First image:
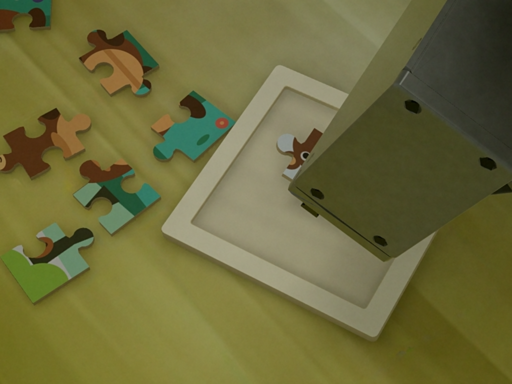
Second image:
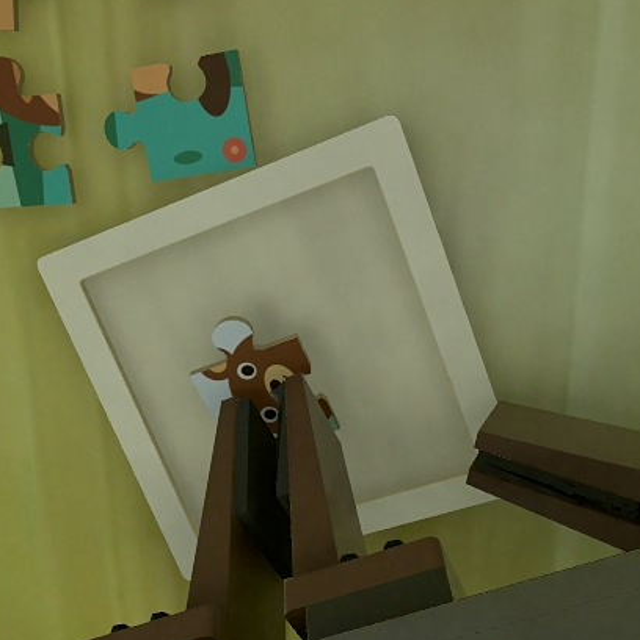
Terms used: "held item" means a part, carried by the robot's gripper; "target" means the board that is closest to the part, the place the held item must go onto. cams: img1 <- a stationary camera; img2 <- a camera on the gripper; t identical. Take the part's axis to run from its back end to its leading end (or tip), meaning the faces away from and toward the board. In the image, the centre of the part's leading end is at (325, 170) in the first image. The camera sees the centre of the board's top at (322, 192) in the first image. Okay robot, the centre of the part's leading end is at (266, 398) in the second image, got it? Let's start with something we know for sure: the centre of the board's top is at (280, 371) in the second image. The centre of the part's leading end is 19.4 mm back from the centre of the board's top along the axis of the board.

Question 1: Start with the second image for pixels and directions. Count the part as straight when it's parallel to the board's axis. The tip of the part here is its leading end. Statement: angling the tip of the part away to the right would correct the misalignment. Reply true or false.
true
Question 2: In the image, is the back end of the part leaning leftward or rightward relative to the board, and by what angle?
Rightward, 9°
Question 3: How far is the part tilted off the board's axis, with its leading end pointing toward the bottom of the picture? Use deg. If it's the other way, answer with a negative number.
-12
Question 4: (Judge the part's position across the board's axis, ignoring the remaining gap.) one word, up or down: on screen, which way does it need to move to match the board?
up
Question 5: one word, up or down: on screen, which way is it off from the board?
down
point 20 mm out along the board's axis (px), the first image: (323, 169)
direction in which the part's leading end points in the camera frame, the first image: [-0.21, 0.46, 0.86]
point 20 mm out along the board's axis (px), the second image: (264, 395)
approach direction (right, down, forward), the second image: [0.16, -0.27, 0.95]
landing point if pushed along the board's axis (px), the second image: (281, 374)
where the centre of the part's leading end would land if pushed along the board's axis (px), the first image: (324, 193)
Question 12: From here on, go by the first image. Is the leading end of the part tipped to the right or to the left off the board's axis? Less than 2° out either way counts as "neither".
left
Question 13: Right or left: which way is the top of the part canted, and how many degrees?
Right, 15 degrees
